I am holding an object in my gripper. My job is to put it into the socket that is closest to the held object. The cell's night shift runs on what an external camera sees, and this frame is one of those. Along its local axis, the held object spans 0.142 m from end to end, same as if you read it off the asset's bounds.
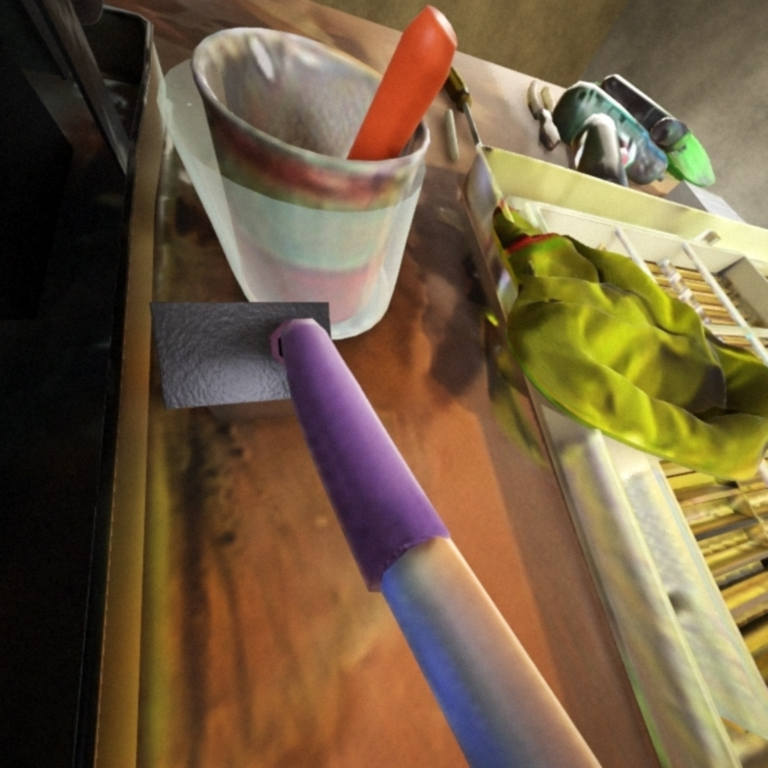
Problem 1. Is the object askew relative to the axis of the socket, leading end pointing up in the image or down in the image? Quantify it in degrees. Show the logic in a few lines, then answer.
Leading end at [304, 340]
50 mm back along its center line: [354, 466]
If it were straight, that would be at [297, 319]
The difference has a component of 153.4 px down in the image
At about 8.15 px/mm, that's 153.4 / 8.15 = 18.8 mm
Its rear end leans asin(18.8 / 50) = 22° that way, so its leading end points up in the image
So: 22° up
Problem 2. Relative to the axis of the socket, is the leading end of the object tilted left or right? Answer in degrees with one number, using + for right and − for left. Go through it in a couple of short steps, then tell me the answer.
Leading end at [304, 340]
50 mm back along its center line: [354, 466]
If it were straight, that would be at [297, 319]
The difference has a component of 54.8 px right
At about 8.39 px/mm, that's 54.8 / 8.39 = 6.5 mm
Its rear end leans asin(6.5 / 50) = 7° that way, so its leading end points left
So: -7
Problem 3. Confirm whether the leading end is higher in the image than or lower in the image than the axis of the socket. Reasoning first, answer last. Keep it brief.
Leading end at [304, 340], socket at [295, 344]
Gap along the axis ≈ 2.9 mm
Pushed straight in, it lands at [304, 340]
Its miss has a component of 4.4 px up in the image
Scale that way ≈ 3.52 px/mm
Offset = 4.4 / 3.52 = 1.2 mm
So: Higher
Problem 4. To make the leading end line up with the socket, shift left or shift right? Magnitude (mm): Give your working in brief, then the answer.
Leading end at [304, 340], socket at [295, 344]
Gap along the axis ≈ 2.9 mm
Pushed straight in, it lands at [304, 340]
Its miss has a component of 9.2 px right
Scale that way ≈ 3.63 px/mm
Offset = 9.2 / 3.63 = 2.5 mm
So: 2.5 mm left
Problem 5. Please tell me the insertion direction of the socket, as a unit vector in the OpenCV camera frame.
[-0.26, -0.11, 0.96]
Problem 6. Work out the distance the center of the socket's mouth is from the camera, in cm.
8.5 cm
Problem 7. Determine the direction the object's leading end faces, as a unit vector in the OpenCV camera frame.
[-0.36, -0.47, 0.81]
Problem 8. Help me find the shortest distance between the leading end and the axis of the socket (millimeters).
2.8
